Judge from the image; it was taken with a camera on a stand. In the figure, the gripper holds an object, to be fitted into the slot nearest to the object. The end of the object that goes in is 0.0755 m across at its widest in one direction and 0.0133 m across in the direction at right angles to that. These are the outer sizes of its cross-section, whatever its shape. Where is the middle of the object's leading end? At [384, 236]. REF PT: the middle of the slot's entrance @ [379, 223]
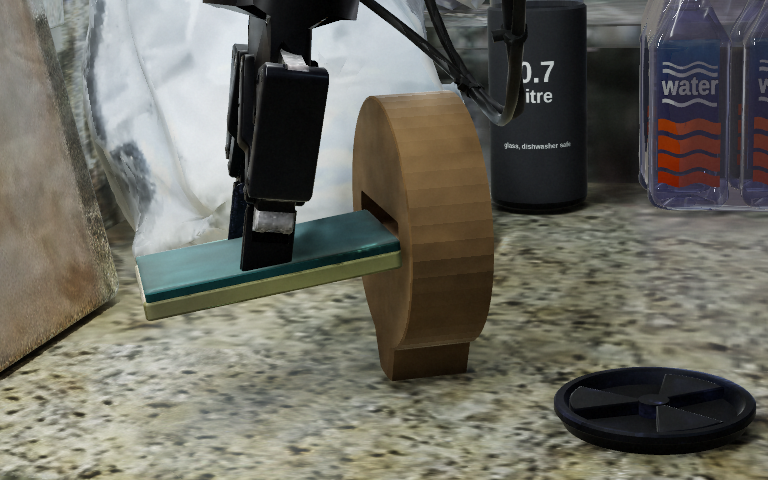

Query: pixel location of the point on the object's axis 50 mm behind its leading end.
[283, 258]
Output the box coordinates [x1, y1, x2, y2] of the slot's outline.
[361, 192, 399, 257]
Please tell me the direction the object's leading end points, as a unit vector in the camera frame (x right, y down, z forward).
[0.96, -0.20, 0.18]
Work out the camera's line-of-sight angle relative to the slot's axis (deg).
78°
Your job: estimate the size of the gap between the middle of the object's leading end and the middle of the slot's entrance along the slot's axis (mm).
3 mm
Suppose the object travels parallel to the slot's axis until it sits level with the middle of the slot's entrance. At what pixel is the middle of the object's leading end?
[390, 235]
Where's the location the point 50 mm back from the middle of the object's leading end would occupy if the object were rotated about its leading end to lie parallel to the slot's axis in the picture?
[282, 246]
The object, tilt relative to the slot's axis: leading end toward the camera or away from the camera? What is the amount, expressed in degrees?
toward, 2°
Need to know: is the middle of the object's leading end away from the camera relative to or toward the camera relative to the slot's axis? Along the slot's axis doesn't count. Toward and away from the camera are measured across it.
toward
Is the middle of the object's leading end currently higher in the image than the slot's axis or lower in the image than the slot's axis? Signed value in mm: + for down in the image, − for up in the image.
7
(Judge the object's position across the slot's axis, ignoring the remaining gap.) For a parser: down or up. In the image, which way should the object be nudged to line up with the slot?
up
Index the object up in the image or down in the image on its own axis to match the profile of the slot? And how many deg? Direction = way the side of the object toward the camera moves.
0°
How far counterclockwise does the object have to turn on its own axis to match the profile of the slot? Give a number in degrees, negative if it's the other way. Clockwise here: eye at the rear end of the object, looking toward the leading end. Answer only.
0
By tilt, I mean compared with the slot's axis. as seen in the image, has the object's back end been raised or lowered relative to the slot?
it's been lowered.
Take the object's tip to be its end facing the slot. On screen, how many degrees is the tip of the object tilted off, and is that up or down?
7°, up
